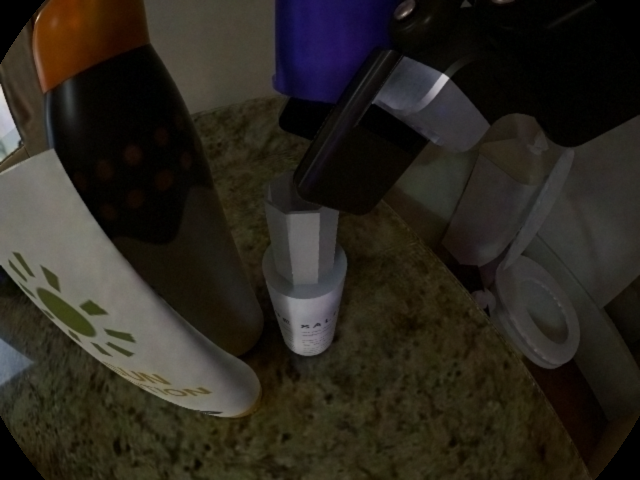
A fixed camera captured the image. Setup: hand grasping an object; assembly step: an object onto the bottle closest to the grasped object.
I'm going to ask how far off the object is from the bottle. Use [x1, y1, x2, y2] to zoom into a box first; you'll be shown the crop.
[190, 0, 520, 330]
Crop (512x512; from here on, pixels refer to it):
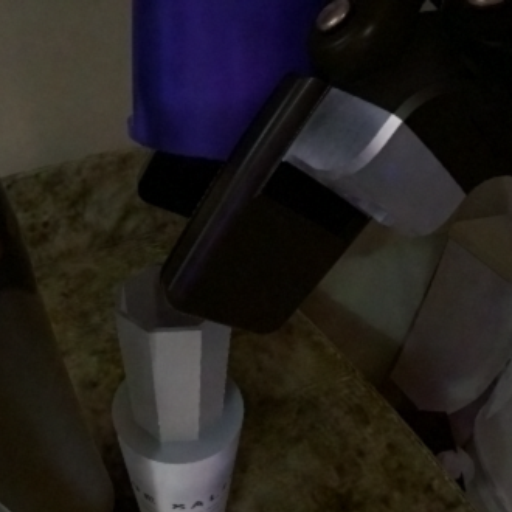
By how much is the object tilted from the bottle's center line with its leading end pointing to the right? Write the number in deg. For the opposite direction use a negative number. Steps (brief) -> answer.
Leading end at [231, 132]
20 mm back along its center line: [239, 20]
If it were straight, that would be at [237, 20]
The difference has a component of 1.7 px to the right
At about 6.52 px/mm, that's 1.7 / 6.52 = 0.3 mm
Its rear end leans asin(0.3 / 20) = 1° that way, so its leading end points to the left
Answer: -1
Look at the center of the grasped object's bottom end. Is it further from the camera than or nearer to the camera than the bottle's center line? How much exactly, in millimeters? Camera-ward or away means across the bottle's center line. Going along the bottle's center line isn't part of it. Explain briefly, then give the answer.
Leading end at [231, 132], bottle at [172, 292]
Gap along the axis ≈ 29.5 mm
Pushed straight on, it lands at [223, 270]
Its miss has a component of 23.5 px further from the camera
Scale that way ≈ 2.86 px/mm
Offset = 23.5 / 2.86 = 8.2 mm
Answer: 8.2 mm further
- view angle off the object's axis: 76°
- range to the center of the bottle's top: 7.6 cm
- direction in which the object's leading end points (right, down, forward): [-0.03, 0.65, 0.76]
